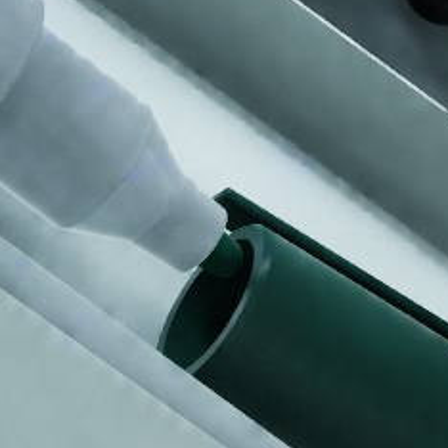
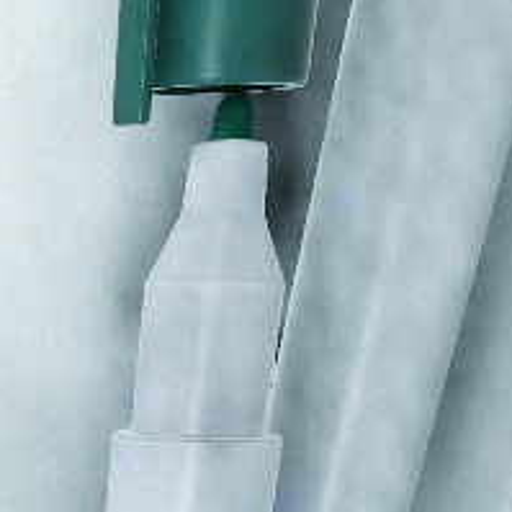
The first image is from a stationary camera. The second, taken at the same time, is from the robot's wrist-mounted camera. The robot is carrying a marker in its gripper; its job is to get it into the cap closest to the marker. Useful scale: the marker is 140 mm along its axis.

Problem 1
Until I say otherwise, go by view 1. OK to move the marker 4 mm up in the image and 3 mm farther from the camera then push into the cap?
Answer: No. That move goes the wrong way. Tilt the marker's back end 5.3° down in the image, pivoting on its leading end. Move the marker 4 mm down in the image and 3 mm farther from the camera. Then slide it straight in.

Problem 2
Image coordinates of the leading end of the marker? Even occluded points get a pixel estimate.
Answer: [236, 267]

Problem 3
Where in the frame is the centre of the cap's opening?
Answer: [208, 305]

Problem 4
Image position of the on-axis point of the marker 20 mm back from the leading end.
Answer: [68, 140]

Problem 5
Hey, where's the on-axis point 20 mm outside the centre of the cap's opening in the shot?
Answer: [28, 196]

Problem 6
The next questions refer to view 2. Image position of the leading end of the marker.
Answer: [236, 94]

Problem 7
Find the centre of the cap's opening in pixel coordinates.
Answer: [214, 89]

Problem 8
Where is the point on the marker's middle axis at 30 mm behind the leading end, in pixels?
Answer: [196, 433]

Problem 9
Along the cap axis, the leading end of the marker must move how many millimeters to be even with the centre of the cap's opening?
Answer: 1 mm

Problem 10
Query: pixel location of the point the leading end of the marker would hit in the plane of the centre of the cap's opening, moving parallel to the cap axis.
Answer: [237, 85]

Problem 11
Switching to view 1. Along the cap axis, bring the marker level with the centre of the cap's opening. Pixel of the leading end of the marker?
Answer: [243, 271]
